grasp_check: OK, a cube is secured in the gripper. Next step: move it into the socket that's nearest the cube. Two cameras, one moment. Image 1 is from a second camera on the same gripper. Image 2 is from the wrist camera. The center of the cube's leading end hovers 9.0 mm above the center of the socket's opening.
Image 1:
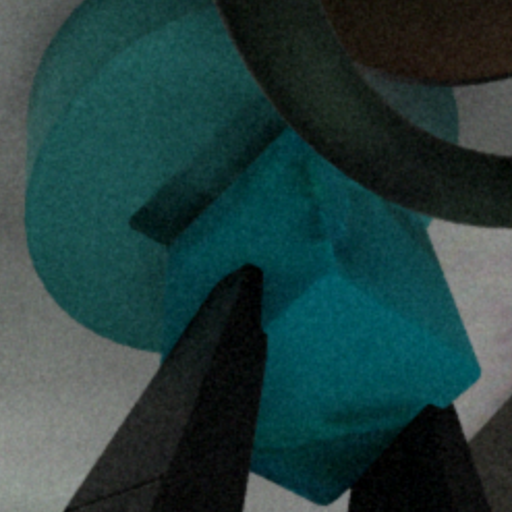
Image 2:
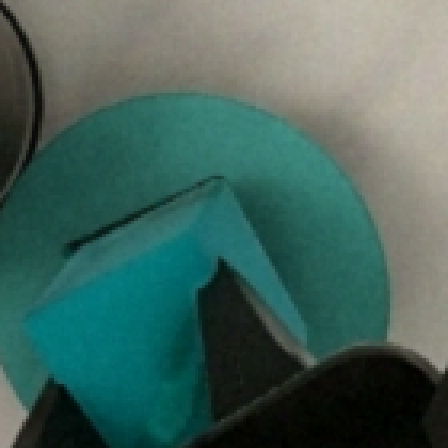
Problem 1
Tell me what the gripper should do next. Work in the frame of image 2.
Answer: Swing the cube's back end 7 degrees to the right and 8 degrees toward the top of the picture, pivoting on its leading end. Twist it 3 degrees clockwise, as seen from its back end. Shift the cube 3 mm to the left and 3 mm toward the bottom of the picture. Then push it straight in.
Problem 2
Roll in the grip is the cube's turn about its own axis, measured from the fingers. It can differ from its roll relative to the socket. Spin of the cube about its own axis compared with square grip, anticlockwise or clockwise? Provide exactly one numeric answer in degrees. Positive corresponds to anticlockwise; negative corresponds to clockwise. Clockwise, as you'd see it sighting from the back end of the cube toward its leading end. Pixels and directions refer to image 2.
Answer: -9
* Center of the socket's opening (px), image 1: [266, 196]
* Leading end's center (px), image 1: [296, 229]
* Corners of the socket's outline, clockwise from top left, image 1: [119, 221], [277, 73], [393, 175], [258, 299]
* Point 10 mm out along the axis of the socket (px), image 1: [280, 228]
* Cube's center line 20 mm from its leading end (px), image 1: [313, 301]
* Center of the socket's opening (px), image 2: [178, 295]
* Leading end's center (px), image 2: [189, 290]
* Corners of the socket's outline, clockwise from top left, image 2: [59, 247], [222, 172], [304, 344], [136, 414]
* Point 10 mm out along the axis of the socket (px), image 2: [174, 304]
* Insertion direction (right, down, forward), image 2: [0.20, -0.01, 0.98]
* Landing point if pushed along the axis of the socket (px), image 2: [193, 282]
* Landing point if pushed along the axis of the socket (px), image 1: [283, 201]
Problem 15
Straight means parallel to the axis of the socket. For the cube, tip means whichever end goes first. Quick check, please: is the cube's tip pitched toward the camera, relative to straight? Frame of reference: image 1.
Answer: No
